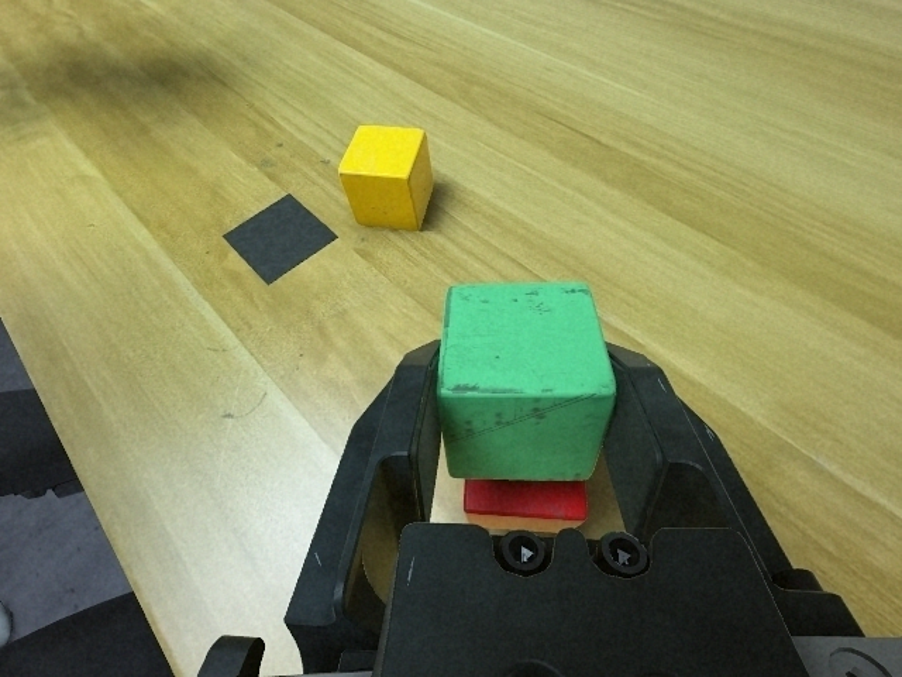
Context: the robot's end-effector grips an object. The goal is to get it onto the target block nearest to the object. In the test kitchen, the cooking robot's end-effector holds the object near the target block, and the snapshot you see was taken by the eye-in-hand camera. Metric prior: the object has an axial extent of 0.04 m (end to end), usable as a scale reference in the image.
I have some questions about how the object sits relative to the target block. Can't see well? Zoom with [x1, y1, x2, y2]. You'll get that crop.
[340, 280, 610, 550]
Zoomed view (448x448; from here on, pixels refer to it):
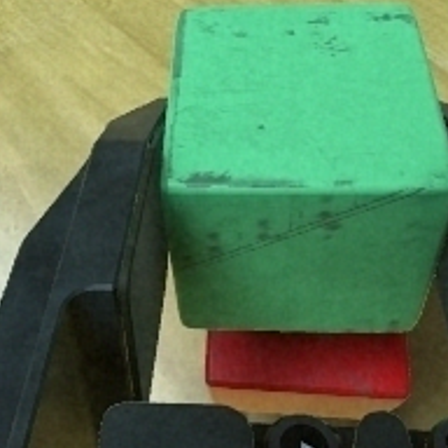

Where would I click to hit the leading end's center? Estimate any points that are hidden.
[290, 235]

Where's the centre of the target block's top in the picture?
[305, 287]

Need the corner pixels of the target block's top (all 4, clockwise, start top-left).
[213, 193], [398, 199], [414, 399], [202, 385]

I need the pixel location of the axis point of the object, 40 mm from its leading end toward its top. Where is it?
[299, 83]

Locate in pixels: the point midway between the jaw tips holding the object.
[293, 108]

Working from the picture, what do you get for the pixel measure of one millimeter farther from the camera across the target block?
4.8

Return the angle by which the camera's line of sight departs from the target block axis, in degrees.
15°

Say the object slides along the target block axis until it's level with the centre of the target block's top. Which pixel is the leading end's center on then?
[286, 261]

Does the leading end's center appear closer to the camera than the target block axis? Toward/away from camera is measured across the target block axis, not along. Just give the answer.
no

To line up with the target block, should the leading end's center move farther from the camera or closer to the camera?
closer

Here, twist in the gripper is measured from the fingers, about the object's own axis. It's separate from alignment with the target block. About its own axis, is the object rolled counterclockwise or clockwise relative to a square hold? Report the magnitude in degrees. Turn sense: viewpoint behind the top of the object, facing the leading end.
counterclockwise, 1°

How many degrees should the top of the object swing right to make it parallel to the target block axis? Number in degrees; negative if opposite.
4

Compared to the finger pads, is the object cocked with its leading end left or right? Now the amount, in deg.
right, 1°

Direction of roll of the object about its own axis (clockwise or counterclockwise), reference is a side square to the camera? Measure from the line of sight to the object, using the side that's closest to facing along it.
counterclockwise

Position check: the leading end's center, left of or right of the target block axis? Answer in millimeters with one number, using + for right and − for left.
-5

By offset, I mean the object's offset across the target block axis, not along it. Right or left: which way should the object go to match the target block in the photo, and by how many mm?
Right, 5 mm

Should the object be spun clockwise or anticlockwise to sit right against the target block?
clockwise

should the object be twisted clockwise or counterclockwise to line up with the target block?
clockwise

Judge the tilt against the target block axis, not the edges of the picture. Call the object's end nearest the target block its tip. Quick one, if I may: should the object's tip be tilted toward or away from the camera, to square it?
Away

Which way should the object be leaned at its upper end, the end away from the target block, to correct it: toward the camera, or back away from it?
Toward the camera
